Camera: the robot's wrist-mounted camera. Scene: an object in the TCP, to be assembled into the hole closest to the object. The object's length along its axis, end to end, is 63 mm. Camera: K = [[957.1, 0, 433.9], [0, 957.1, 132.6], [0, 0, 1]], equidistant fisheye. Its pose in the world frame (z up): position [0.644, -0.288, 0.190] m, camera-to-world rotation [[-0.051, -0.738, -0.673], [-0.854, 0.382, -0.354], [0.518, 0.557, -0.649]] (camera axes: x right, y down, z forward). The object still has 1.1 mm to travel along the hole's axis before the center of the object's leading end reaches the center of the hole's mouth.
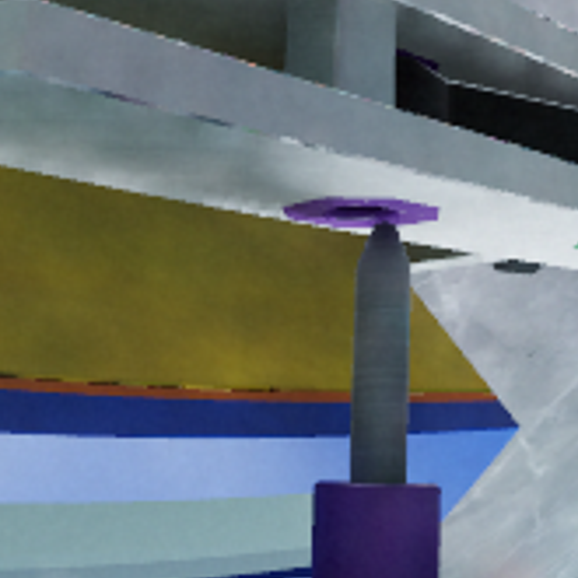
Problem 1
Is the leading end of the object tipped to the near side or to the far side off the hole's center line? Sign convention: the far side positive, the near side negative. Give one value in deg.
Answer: +3

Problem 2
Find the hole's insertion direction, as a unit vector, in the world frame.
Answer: [0.53, -0.46, -0.72]

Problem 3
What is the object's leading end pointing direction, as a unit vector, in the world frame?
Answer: [0.47, -0.49, -0.73]

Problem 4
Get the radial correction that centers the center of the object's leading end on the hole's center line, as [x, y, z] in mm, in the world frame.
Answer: [0.2, 2.2, -1.3]

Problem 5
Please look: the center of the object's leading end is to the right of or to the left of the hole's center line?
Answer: Right

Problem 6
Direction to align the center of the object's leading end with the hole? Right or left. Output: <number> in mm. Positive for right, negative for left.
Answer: -2.6

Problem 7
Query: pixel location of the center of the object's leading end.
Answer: [385, 223]

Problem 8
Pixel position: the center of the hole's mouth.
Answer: [361, 213]

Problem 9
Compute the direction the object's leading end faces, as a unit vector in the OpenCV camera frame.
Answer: [0.02, -0.94, 0.33]

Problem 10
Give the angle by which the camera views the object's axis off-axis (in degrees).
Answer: 76

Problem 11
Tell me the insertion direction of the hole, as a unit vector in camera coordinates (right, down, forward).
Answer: [-0.01, -0.96, 0.27]

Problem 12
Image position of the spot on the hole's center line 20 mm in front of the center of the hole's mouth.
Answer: [360, 396]

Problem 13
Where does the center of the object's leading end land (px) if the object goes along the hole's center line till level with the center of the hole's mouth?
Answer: [385, 213]
